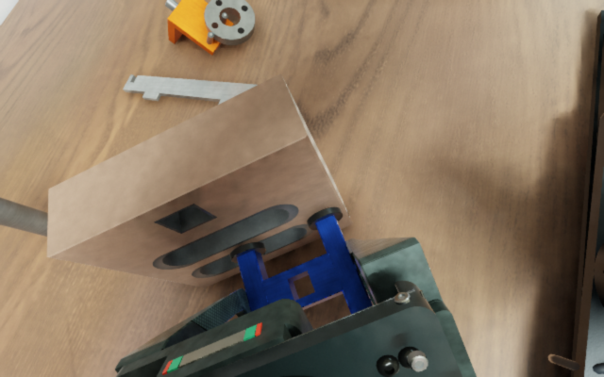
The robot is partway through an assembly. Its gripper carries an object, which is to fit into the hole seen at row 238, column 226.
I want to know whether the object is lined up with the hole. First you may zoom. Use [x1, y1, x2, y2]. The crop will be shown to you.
[70, 47, 400, 377]
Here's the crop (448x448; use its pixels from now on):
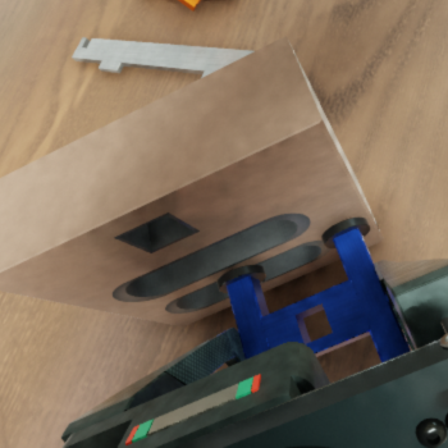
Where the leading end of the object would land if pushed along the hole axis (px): [290, 248]
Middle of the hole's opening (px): [212, 260]
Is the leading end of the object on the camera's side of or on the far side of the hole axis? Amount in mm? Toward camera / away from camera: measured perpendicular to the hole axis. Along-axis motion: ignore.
Far side, 13 mm
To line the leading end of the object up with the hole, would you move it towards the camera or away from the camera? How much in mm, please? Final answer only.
Towards, 13 mm
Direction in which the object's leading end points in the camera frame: [-0.33, -0.84, 0.43]
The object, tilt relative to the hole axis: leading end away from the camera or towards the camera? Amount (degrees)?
Towards, 1°
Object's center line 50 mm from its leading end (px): [330, 363]
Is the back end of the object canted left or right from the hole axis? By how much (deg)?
Right, 1°
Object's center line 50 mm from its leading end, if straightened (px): [328, 363]
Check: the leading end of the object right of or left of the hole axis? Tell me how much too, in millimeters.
Right, 34 mm
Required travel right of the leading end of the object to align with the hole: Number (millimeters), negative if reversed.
-34
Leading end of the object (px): [291, 252]
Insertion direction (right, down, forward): [-0.32, -0.83, 0.45]
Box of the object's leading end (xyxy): [216, 216, 366, 285]
